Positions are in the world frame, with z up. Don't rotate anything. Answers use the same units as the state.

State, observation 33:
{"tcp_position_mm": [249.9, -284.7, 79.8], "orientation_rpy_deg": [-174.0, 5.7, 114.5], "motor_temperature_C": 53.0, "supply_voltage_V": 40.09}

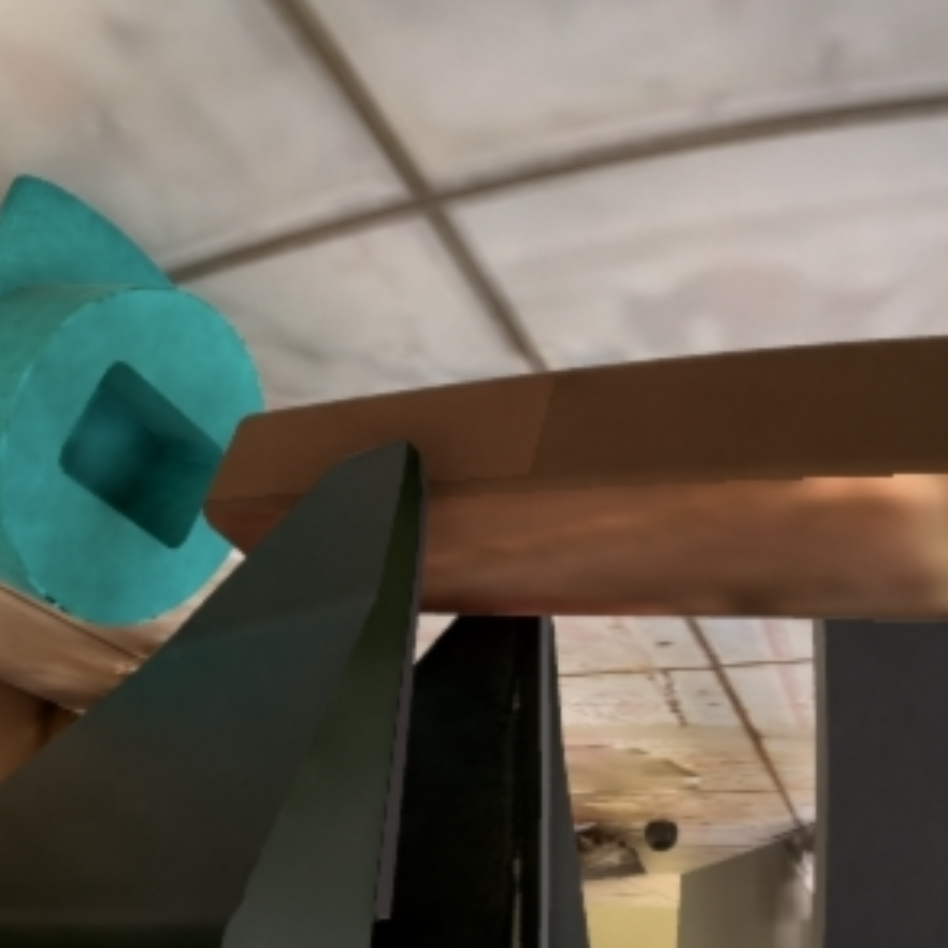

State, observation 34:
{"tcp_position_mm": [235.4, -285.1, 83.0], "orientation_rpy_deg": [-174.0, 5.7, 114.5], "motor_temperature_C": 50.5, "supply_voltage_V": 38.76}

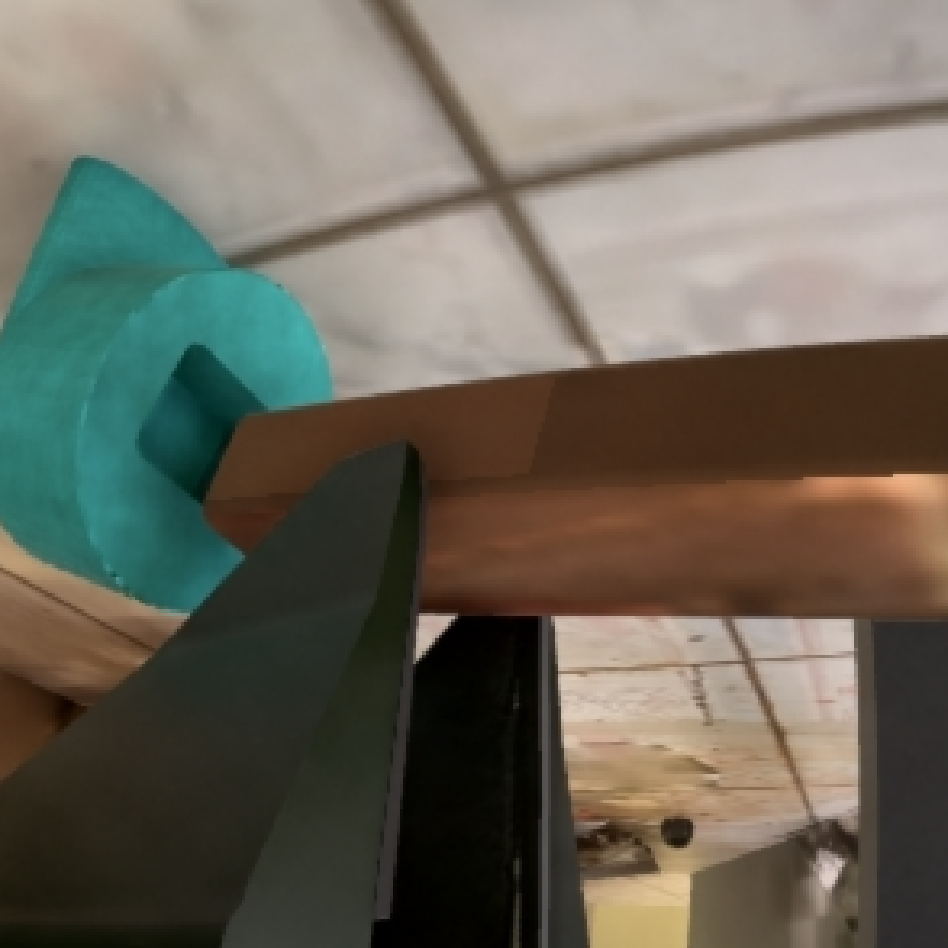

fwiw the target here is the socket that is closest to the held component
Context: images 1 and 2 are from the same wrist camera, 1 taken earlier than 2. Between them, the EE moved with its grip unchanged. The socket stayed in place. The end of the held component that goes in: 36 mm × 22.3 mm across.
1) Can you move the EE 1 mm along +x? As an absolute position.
[236.4, -285.1, 83.0]
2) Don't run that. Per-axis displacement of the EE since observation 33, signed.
[-14.5, -0.4, 3.2]
